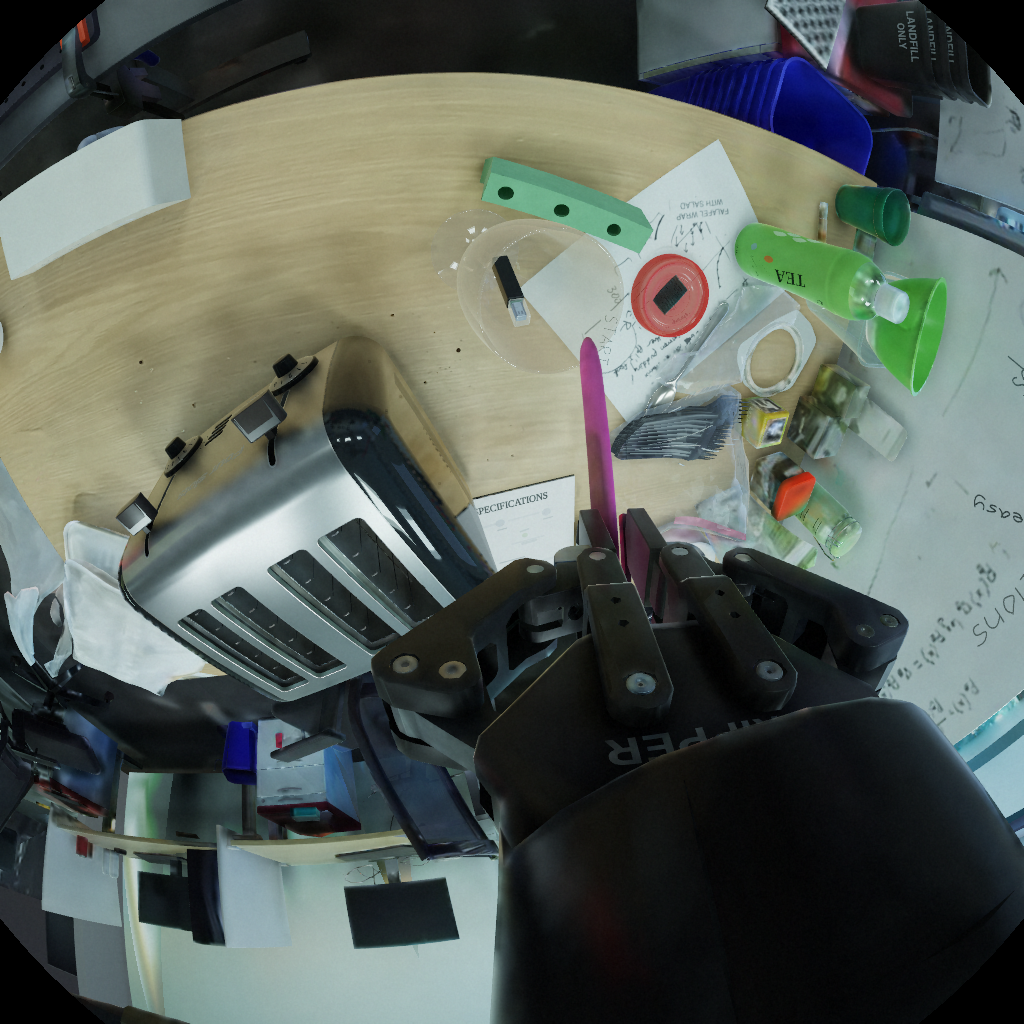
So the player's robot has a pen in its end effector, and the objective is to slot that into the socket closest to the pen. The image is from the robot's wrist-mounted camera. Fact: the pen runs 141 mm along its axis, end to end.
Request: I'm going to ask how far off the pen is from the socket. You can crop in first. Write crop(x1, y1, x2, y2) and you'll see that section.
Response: crop(370, 170, 680, 480)
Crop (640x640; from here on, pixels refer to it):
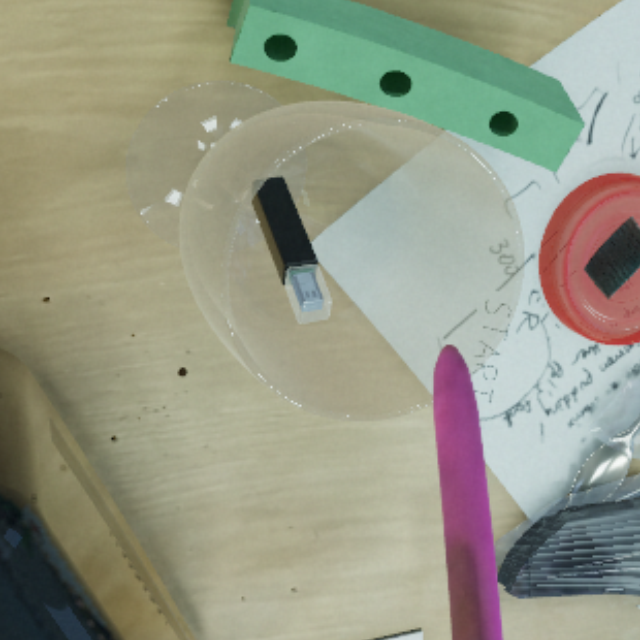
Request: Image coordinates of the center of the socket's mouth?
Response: (395, 84)
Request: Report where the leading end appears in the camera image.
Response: (449, 345)
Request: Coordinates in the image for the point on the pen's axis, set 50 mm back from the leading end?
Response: (470, 539)
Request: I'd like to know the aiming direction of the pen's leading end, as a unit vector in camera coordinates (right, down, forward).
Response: [-0.01, -0.96, 0.29]
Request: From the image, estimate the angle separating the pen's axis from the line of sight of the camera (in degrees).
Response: 51.8 deg
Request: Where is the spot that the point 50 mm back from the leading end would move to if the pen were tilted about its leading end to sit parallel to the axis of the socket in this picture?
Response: (476, 505)
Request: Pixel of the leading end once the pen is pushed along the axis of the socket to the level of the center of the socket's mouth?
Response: (393, 79)
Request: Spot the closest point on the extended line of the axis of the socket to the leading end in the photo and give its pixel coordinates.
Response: (451, 352)
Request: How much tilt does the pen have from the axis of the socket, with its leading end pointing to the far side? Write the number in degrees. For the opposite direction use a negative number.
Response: -13.1
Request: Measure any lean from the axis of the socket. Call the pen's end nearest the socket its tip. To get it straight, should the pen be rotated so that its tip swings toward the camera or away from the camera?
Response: Away from the camera
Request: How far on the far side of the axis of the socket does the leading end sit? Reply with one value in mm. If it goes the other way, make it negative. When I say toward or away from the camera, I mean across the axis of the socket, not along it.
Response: -2
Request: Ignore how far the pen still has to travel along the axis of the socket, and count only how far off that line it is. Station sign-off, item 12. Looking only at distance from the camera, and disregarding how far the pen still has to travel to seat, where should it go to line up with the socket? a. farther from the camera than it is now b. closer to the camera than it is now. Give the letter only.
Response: a
